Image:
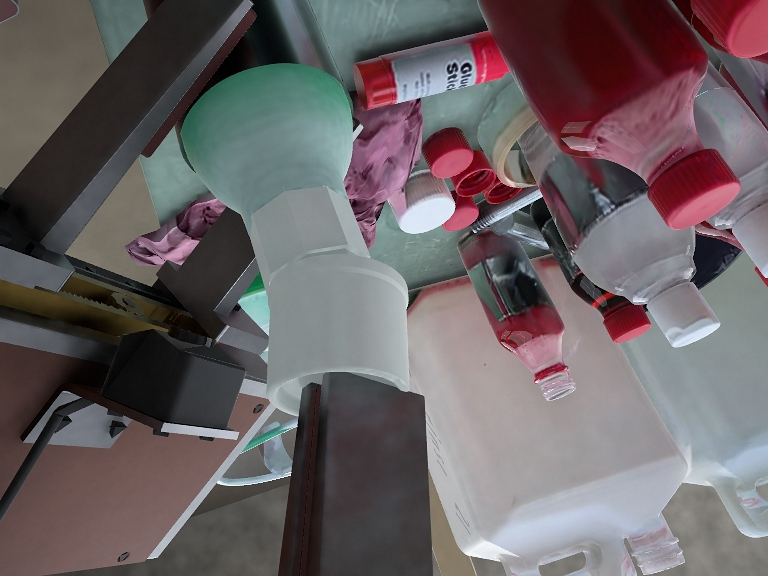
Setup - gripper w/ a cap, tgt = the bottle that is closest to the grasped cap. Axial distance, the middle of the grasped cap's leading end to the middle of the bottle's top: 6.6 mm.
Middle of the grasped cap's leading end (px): (338, 288)
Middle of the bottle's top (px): (319, 276)
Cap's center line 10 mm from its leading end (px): (338, 328)
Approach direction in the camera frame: [-0.33, -0.84, 0.43]
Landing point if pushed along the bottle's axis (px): (330, 264)
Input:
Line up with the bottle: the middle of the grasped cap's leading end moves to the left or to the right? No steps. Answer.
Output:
Left
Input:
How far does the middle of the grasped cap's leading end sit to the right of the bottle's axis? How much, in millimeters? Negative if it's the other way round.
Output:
3
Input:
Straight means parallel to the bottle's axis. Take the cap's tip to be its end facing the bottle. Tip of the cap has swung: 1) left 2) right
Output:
2
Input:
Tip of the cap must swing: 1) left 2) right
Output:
1
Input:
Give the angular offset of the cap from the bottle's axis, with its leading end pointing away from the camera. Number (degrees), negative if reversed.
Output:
6
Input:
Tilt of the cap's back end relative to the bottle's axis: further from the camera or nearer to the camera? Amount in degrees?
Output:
Nearer, 6°
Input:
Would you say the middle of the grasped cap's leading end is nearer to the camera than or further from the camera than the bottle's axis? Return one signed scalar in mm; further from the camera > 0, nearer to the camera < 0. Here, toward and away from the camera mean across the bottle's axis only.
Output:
-4
